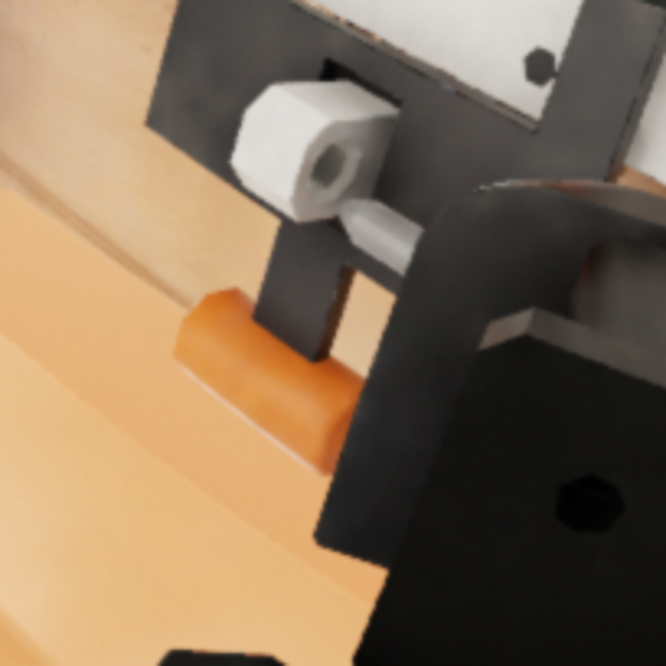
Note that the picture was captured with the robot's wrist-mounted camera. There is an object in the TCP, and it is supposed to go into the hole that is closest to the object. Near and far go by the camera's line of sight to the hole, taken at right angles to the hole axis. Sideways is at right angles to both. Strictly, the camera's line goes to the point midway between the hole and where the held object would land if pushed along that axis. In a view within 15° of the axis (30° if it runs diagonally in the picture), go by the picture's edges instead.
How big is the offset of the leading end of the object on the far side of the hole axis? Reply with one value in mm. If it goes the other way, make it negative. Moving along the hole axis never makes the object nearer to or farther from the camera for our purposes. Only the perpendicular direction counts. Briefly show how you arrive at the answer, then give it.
Leading end at (343,208), hole at (334,169)
Gap along the axis ≈ 5.7 mm
Pushed straight in, it lands at (313,189)
Its miss has a component of 7.0 px to the near side
Scale that way ≈ 3.94 px/mm
Offset = 7.0 / 3.94 = 1.8 mm
Final answer: -1.8
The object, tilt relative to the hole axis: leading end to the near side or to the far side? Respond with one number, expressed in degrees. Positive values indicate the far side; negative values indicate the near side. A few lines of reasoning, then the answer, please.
Leading end at (343,208)
10 mm back along its center line: (398,242)
If it were straight, that would be at (399,242)
The difference has a component of 0.7 px to the near side
At about 3.64 px/mm, that's 0.7 / 3.64 = 0.2 mm
Its tail end leans asin(0.2 / 10) = 1° that way, so its leading end points to the far side
Final answer: 1
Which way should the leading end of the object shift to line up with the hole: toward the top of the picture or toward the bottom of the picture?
Up
